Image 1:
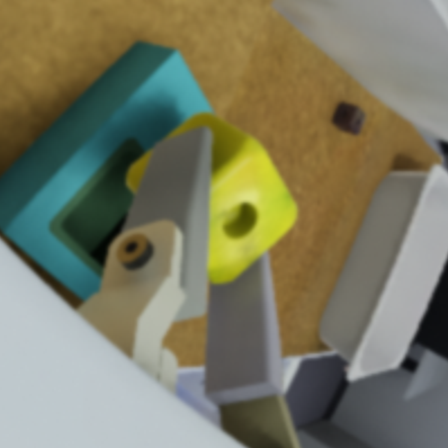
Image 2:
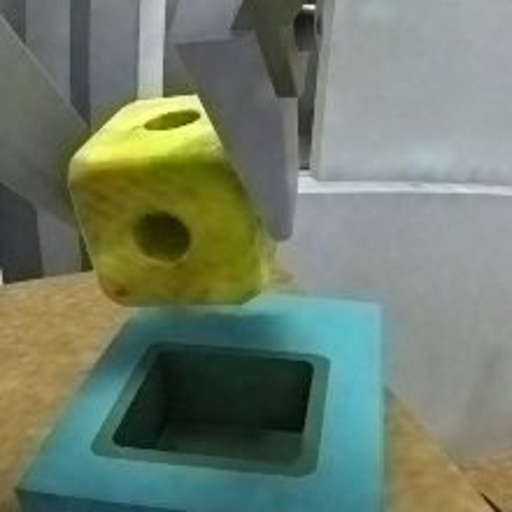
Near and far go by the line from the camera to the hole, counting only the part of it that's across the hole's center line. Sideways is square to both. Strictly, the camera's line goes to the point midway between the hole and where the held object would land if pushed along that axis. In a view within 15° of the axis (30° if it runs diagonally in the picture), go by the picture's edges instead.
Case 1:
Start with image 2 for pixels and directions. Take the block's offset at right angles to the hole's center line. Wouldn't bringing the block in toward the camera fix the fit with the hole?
Yes
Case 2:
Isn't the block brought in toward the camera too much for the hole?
No
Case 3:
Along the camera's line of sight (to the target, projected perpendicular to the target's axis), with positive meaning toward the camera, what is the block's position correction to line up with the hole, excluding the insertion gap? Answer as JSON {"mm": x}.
{"mm": 24.7}
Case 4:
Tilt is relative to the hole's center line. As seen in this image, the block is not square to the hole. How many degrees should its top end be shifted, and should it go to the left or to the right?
9 degrees, to the right
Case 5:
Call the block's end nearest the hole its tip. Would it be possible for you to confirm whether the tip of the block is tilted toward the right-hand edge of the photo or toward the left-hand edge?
It is tilted toward the right-hand edge.
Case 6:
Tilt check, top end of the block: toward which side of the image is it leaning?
Left
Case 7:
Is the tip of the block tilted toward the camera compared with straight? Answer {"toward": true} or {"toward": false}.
{"toward": false}
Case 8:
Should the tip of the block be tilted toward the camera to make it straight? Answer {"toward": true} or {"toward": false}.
{"toward": true}
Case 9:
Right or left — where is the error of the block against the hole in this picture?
Left
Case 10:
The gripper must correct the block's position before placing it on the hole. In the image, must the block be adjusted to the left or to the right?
To the right
